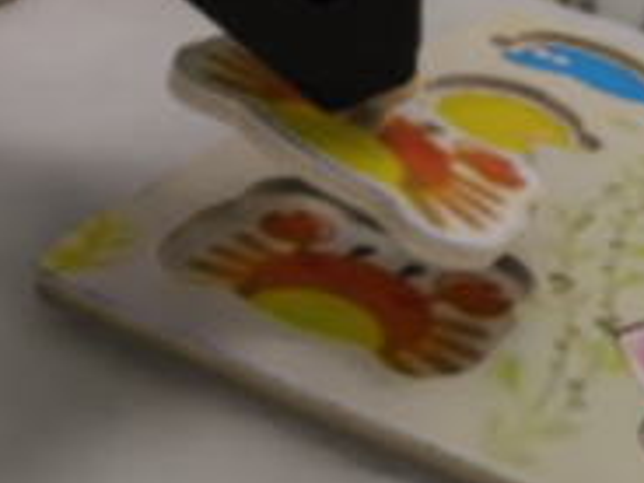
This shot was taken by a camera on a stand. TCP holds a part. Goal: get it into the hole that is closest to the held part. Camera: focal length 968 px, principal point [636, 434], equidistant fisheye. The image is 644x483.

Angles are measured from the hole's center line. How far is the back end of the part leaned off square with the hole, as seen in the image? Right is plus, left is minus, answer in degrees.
14.6°
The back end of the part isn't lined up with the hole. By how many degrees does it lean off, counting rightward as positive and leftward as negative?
+14.6°
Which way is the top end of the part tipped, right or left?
It's tipped right.
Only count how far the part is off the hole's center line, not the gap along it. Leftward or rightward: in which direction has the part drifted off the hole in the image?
Leftward
